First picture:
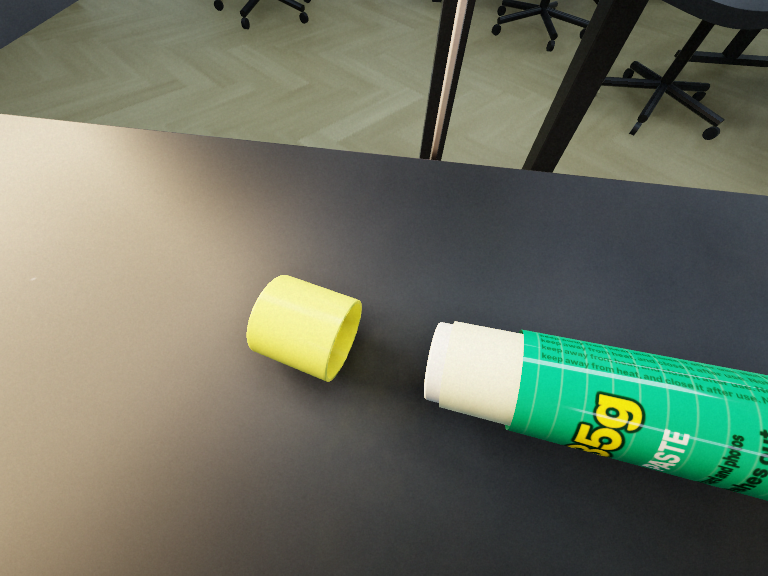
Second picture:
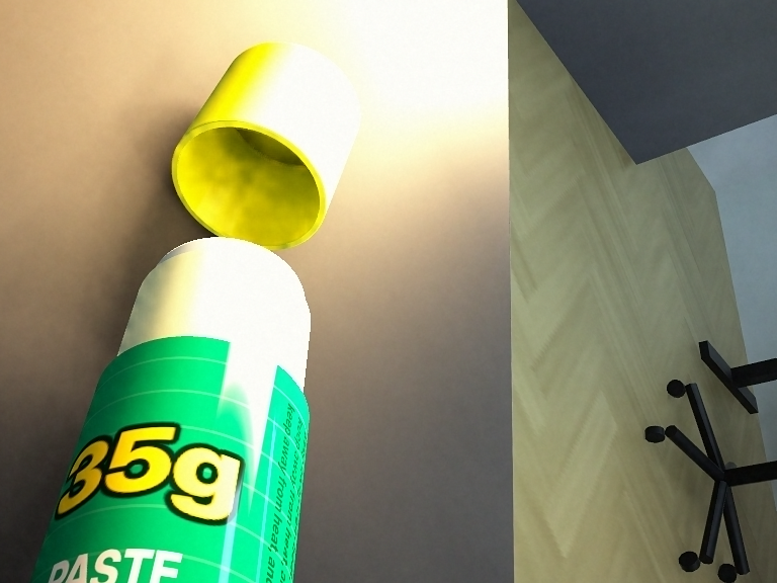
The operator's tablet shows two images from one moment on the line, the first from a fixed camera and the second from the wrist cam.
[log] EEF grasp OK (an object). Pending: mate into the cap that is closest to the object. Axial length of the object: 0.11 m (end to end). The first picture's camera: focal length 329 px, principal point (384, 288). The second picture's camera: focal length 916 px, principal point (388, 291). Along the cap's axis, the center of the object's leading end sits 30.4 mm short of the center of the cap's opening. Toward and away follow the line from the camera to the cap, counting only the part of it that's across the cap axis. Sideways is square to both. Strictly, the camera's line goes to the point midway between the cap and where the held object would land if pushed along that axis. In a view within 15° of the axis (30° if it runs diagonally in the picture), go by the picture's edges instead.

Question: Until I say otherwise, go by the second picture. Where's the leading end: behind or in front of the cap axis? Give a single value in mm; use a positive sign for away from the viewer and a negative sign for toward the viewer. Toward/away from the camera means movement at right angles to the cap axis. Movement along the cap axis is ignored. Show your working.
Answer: The second picture: leading end at (228, 296), cap at (248, 189)
The first picture: leading end at (432, 359), cap at (345, 340)
Let g be the gap along the axis, d the offset away from the second picture's camera, and s the offset to the right in the second picture
s ≈ 5.1 mm
In the second picture it looks 16.5 mm out along the axis: 0.68 g + 0.73 d - 0.02 s = 16.5
In the first picture it looks 28.3 mm out along the axis: 0.98 g + 0.21 d - 0.04 s = 28.3
Solving: g = 30.3 mm, d = -5.4 mm
Answer: -5.4

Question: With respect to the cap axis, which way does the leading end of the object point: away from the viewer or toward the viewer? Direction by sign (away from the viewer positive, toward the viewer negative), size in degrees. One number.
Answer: +8

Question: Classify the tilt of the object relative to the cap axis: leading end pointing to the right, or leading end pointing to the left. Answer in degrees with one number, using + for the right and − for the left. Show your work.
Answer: Leading end at (228, 296)
50 mm back along its center line: (168, 573)
If it were straight, that would be at (93, 577)
The difference has a component of 63.4 px to the right
At about 8.36 px/mm, that's 63.4 / 8.36 = 7.6 mm
Its rear end leans asin(7.6 / 50) = 9° that way, so its leading end points to the left
Answer: -9
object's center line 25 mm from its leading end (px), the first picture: (514, 378)
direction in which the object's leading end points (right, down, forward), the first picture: [-0.94, -0.16, 0.29]
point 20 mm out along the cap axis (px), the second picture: (211, 260)
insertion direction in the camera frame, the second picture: [0.21, -0.68, 0.70]
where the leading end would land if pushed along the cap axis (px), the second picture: (283, 182)
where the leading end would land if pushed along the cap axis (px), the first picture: (345, 327)
